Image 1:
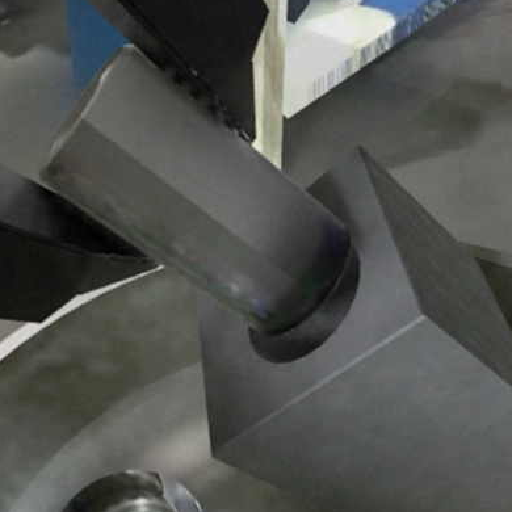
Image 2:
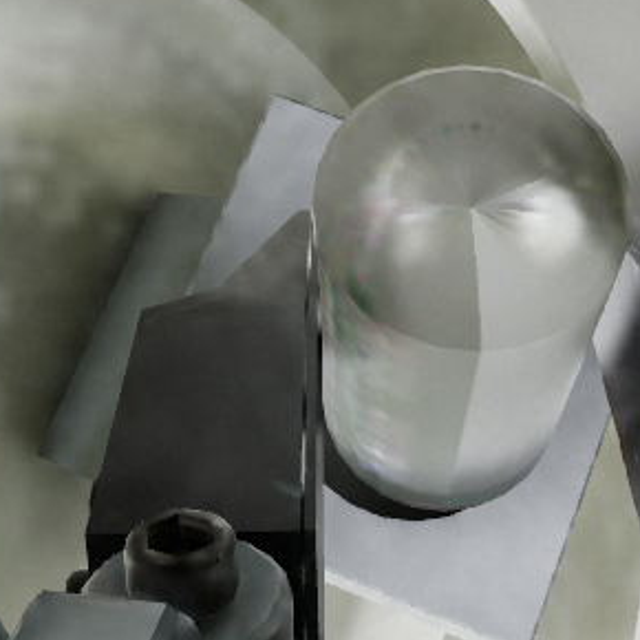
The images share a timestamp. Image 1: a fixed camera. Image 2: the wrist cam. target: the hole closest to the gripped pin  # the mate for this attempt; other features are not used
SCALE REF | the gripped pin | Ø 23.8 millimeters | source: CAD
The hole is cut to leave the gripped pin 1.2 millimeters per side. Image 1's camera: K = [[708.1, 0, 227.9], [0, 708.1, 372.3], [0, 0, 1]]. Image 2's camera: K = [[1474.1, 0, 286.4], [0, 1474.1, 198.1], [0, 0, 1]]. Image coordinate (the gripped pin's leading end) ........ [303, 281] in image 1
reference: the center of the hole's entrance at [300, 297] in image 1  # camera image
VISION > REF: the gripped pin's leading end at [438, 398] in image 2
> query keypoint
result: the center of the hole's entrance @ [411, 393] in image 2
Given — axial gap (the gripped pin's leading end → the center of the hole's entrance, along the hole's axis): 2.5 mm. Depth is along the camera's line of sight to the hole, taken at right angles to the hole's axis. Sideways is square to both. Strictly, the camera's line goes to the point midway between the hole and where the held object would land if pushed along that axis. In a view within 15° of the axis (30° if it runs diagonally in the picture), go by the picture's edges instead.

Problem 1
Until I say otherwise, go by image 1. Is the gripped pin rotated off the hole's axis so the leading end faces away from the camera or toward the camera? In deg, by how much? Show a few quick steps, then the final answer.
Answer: Leading end at [303, 281]
30 mm back along its center line: [169, 178]
If it were straight, that would be at [176, 187]
The difference has a component of 13.8 px away from the camera
At about 2.68 px/mm, that's 13.8 / 2.68 = 5.1 mm
Its tail end leans asin(5.1 / 30) = 10° that way, so its leading end points toward the camera
Answer: 10 deg toward

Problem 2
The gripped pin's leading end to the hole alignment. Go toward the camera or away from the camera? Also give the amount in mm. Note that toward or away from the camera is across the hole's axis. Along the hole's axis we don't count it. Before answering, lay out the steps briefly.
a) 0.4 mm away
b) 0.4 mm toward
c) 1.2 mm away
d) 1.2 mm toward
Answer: Leading end at [303, 281], hole at [300, 297]
Gap along the axis ≈ 2.5 mm
Pushed straight in, it lands at [312, 288]
Its miss has a component of 4.0 px toward the camera
Scale that way ≈ 3.39 px/mm
Offset = 4.0 / 3.39 = 1.2 mm
Answer: c

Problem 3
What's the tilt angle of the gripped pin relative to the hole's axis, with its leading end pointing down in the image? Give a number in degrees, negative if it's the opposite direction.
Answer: 1
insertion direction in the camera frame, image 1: [0.70, 0.40, 0.59]
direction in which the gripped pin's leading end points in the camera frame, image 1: [0.75, 0.49, 0.44]
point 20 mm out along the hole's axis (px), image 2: [420, 359]
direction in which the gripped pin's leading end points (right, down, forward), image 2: [0.04, 0.44, 0.89]
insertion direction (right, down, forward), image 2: [0.04, 0.28, 0.96]
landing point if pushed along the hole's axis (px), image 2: [437, 402]
